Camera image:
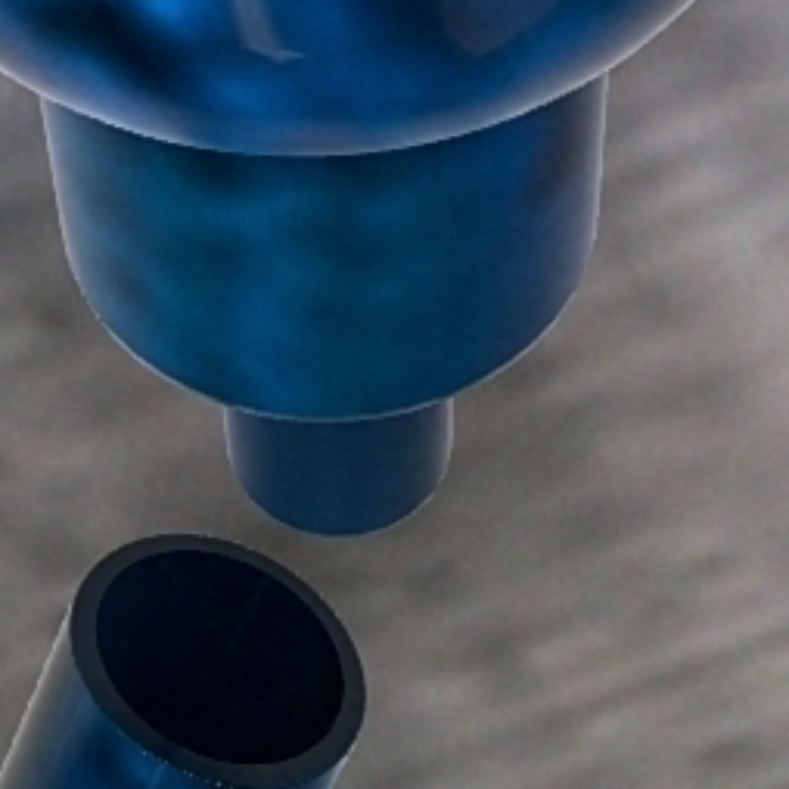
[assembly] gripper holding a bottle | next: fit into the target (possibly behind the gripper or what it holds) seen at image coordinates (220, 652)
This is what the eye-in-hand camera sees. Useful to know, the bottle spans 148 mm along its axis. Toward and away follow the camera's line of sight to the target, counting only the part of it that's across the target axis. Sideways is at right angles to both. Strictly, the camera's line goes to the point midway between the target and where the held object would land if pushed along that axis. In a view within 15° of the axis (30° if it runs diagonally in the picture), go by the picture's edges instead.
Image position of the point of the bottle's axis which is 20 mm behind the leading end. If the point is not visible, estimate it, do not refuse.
(327, 213)

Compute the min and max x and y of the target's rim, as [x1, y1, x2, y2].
[95, 550, 343, 764]

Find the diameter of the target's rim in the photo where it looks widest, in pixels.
264

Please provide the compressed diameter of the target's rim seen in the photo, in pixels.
193

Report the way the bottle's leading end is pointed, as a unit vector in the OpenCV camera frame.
[0.08, 0.74, 0.67]

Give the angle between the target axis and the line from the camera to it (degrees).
44

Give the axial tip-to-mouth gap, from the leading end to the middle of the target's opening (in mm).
16

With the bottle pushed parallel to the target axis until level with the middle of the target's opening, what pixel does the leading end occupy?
(250, 633)

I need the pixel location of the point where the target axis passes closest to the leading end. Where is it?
(309, 465)

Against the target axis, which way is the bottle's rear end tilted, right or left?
Left

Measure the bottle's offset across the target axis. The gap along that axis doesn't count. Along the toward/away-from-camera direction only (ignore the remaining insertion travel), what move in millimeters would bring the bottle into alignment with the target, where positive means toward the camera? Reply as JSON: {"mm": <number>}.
{"mm": 2}

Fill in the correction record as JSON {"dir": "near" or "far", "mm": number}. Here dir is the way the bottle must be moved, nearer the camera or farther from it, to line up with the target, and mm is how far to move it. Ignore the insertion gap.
{"dir": "near", "mm": 2}

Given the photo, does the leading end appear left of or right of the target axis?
Right

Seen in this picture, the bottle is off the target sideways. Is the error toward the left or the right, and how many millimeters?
Toward the right, 1 mm

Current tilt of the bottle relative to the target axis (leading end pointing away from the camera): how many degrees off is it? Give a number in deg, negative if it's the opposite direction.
+19
